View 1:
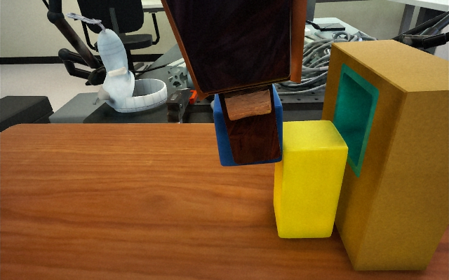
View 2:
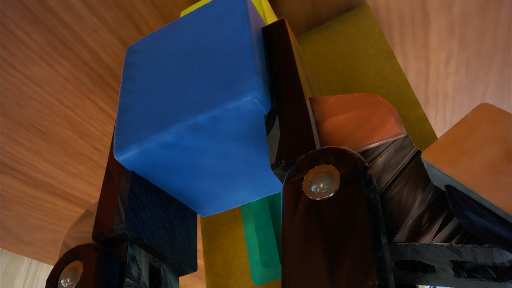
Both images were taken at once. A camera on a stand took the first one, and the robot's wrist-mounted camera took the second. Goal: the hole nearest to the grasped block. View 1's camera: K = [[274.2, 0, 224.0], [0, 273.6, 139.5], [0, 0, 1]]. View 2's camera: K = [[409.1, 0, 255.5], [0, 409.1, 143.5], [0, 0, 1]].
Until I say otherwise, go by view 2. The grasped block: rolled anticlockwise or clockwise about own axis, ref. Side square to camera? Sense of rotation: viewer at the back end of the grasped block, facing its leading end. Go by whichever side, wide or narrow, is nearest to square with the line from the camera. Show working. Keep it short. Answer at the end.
Across its leading end, its midline runs from x=200, y=166 to x=308, y=123
Square to the camera, that would run from x=206, y=187 to x=296, y=103
So it's rolled about 28° clockwise
Answer: clockwise

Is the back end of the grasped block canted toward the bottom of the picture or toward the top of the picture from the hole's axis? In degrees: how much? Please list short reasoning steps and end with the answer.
Leading end at x=251, y=145
30 mm back along its center line: x=178, y=67
If it were straight, that would be at x=181, y=71
The difference has a component of 5.3 px toward the top of the picture
At about 4.15 px/mm, that's 5.3 / 4.15 = 1.3 mm
Its back end leans asin(1.3 / 30) = 2° that way, so its leading end points toward the bottom of the picture
Answer: up, 2°

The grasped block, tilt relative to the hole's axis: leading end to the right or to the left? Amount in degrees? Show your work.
Leading end at x=251, y=145
30 mm back along its center line: x=178, y=67
If it were straight, that would be at x=181, y=71
The difference has a component of 3.7 px to the left
At about 4.74 px/mm, that's 3.7 / 4.74 = 0.8 mm
Its back end leans asin(0.8 / 30) = 2° that way, so its leading end points to the right
Answer: right, 2°

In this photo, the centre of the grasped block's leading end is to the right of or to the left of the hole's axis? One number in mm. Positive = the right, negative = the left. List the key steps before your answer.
Leading end at x=251, y=145, hole at x=302, y=197
Gap along the axis ≈ 35.1 mm
Pushed straight in, it lands at x=301, y=197
Its miss has a component of 1.2 px to the left
Scale that way ≈ 3.11 px/mm
Offset = 1.2 / 3.11 = 0.4 mm
Answer: -0.4
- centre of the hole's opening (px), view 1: x=350, y=117
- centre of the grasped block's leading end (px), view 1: x=278, y=120
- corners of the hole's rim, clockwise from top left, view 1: x=343, y=71, x=373, y=96, x=356, y=167, x=333, y=132
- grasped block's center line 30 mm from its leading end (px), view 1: x=218, y=125
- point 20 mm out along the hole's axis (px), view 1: x=308, y=119
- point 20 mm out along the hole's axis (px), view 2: x=277, y=170
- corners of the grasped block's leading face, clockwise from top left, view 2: x=198, y=119, x=297, y=76, x=322, y=180, x=201, y=221
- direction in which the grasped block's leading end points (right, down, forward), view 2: [0.45, 0.49, 0.74]
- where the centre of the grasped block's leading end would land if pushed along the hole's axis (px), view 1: x=350, y=117

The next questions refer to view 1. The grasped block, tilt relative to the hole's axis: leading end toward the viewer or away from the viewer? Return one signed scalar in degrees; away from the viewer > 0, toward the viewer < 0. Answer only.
0
